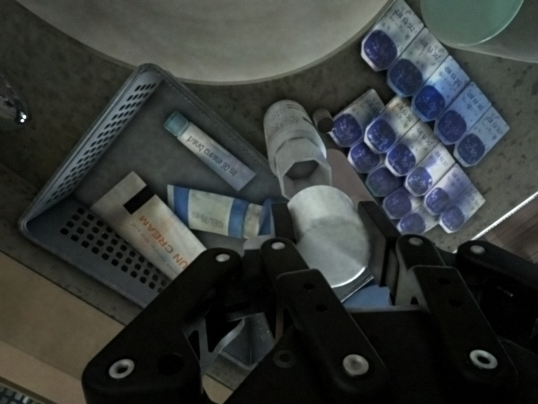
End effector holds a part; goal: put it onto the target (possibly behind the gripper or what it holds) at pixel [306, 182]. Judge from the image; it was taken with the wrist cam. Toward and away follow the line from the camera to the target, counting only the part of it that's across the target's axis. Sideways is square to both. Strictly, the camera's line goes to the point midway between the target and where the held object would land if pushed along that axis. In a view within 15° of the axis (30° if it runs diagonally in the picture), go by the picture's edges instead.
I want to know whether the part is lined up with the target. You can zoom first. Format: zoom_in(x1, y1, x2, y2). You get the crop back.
zoom_in(240, 150, 390, 300)
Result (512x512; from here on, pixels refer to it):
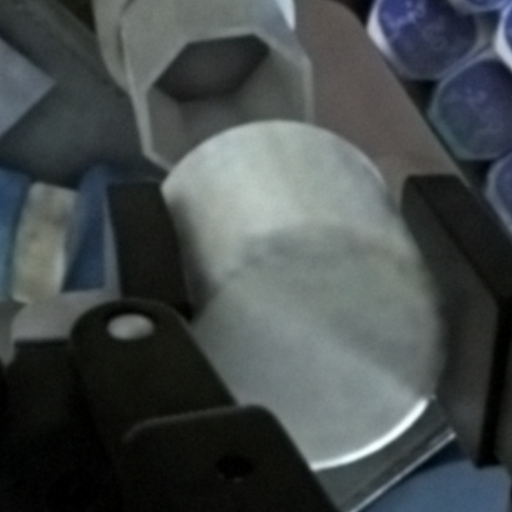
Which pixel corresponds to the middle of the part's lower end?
(267, 231)
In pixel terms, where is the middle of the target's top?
(226, 110)
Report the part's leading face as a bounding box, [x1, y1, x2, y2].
[146, 118, 388, 336]
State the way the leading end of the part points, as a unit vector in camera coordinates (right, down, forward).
[-0.04, -0.39, 0.92]
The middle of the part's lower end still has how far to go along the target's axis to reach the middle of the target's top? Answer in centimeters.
2.47 cm
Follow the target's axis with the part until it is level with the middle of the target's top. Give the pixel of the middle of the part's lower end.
(239, 153)
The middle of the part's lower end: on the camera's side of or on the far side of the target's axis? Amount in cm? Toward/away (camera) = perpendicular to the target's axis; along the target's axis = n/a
Far side, 0.78 cm
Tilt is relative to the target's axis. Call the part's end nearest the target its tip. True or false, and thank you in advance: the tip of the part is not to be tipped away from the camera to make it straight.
True
